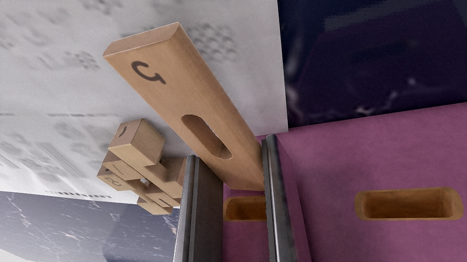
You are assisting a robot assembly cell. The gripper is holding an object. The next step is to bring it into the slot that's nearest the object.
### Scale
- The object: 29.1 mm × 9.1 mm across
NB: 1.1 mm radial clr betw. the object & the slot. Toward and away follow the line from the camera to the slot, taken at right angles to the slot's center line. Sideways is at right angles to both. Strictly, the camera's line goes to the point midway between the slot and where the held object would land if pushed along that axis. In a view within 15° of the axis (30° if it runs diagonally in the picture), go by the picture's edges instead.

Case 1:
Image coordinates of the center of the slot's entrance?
x=255, y=208
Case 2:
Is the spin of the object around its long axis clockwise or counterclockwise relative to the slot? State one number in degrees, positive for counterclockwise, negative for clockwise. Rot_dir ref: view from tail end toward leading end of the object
-6
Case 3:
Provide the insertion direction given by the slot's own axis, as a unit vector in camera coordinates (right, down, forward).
[0.43, 0.60, 0.67]
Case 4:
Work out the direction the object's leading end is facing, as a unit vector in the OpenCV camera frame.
[0.43, 0.59, 0.69]
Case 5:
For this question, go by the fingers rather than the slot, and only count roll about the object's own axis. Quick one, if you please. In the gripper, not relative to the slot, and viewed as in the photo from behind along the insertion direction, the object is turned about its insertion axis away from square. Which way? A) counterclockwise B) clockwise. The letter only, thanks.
B
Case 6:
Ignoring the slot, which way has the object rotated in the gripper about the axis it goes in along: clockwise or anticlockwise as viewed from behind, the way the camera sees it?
clockwise
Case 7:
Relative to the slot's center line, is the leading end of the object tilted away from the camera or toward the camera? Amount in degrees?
away, 1 degree
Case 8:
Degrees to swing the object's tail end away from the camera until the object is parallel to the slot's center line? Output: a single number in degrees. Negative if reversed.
+1
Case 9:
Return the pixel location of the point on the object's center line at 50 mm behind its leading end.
x=205, y=122
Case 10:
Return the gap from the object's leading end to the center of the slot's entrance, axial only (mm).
2.1 mm
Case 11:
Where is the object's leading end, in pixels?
x=255, y=182
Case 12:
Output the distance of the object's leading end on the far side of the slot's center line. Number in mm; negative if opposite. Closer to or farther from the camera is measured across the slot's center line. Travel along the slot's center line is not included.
+9.9
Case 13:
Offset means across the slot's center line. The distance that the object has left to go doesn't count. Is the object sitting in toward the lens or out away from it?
out
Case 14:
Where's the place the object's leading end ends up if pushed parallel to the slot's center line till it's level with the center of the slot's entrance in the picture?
x=256, y=184
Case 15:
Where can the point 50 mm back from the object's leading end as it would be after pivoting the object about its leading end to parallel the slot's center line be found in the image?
x=205, y=120
